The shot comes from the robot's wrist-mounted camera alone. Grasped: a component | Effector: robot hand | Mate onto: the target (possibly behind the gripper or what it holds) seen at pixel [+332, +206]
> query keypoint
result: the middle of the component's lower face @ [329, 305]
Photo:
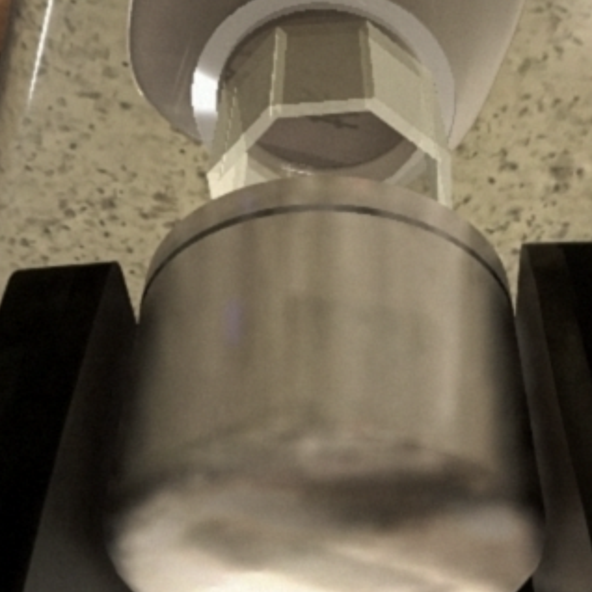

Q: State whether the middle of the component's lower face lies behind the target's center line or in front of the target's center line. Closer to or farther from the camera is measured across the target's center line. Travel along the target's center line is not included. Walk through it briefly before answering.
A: Leading end at [329, 305], target at [332, 206]
Gap along the axis ≈ 18.2 mm
Pushed straight on, it lands at [328, 186]
Its miss has a component of 19.7 px toward the viewer
Scale that way ≈ 8.02 px/mm
Offset = 19.7 / 8.02 = 2.5 mm
=> in front

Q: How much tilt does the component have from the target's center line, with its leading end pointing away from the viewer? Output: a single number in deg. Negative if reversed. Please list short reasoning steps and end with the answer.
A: If it were straight, the component would be seen about 41° from end-on
It's seen about 50° from end-on
Its back end leans 50 - 41 = 9° away from the viewer, so its leading end points toward the viewer
=> -9

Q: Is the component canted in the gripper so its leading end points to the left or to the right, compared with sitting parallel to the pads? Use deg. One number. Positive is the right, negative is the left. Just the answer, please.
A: +1

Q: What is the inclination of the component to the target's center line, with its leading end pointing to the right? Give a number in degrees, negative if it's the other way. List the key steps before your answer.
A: Leading end at [329, 305]
20 mm back along its center line: [326, 528]
If it were straight, that would be at [329, 503]
The difference has a component of 3.6 px to the left
At about 14.68 px/mm, that's 3.6 / 14.68 = 0.2 mm
Its back end leans asin(0.2 / 20) = 1° that way, so its leading end points to the right
=> +1
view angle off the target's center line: 35 deg
